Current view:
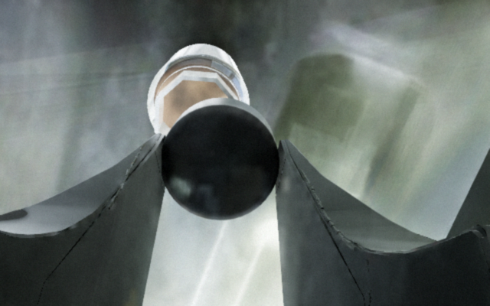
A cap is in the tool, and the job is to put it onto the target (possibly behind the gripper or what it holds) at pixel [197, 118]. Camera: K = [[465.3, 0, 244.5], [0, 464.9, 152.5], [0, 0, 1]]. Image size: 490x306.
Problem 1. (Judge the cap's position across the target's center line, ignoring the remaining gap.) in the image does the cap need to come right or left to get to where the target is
left
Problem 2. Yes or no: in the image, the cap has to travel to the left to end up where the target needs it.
Yes
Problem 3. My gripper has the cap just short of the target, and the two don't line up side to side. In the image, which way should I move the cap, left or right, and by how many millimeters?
Left, 8 mm
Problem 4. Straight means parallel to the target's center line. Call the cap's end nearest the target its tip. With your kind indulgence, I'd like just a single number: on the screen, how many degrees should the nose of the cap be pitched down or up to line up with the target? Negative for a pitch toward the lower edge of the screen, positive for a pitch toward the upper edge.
+4°
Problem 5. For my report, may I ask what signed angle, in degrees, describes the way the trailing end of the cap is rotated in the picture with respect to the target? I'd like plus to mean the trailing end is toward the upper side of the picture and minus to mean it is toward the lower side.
+4°
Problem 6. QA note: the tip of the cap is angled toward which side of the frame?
Right
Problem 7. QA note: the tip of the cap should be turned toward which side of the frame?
Left
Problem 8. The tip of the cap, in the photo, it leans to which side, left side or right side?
right
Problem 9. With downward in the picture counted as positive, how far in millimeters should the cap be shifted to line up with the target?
-10 mm
